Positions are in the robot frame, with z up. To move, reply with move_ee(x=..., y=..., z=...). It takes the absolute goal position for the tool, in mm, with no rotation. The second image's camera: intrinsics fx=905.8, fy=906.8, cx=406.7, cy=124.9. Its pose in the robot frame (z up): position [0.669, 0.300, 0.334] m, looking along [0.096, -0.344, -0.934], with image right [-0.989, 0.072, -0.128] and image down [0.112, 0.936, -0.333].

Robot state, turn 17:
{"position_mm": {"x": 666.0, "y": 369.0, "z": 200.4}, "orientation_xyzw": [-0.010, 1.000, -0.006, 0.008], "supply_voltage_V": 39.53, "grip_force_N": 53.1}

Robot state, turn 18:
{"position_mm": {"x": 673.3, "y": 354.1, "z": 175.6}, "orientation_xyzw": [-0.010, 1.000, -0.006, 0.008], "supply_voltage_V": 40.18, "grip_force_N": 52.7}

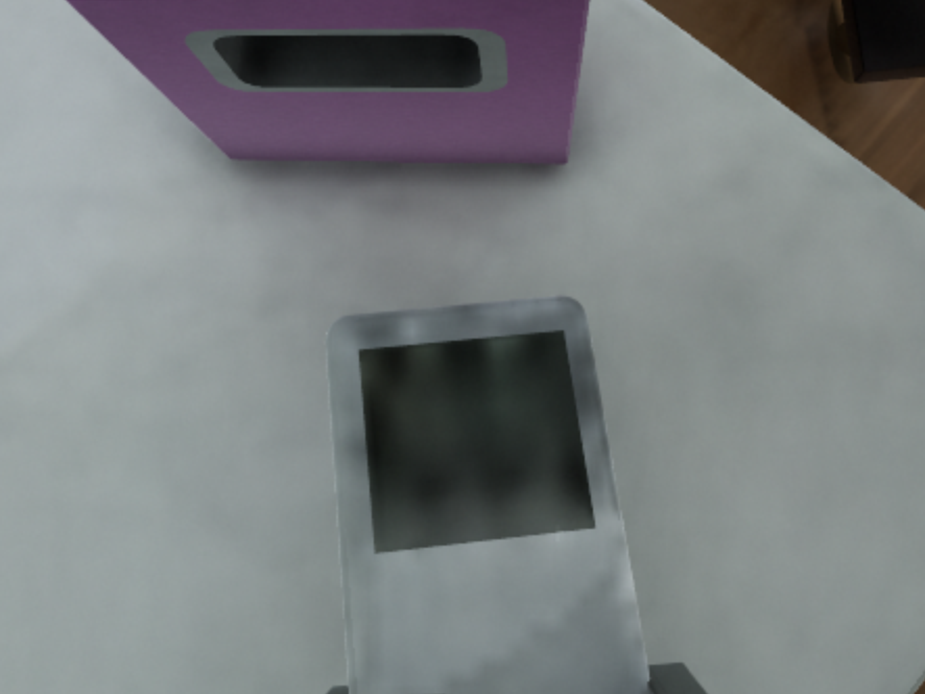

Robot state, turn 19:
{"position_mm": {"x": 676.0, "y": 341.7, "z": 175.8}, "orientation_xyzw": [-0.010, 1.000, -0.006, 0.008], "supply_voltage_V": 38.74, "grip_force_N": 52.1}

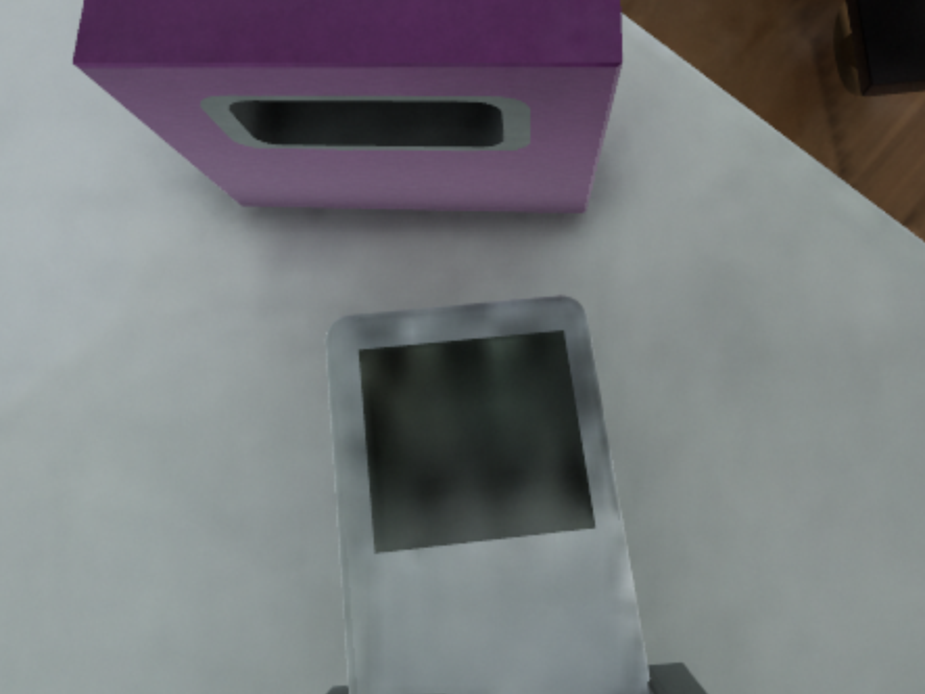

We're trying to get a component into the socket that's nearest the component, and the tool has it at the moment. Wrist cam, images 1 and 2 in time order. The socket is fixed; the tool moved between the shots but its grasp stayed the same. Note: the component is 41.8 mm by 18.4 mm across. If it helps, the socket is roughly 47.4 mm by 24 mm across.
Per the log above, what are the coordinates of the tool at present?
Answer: {"x": 676.0, "y": 341.7, "z": 175.8}

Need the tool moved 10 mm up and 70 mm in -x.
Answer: move_ee(x=606.0, y=341.7, z=185.8)
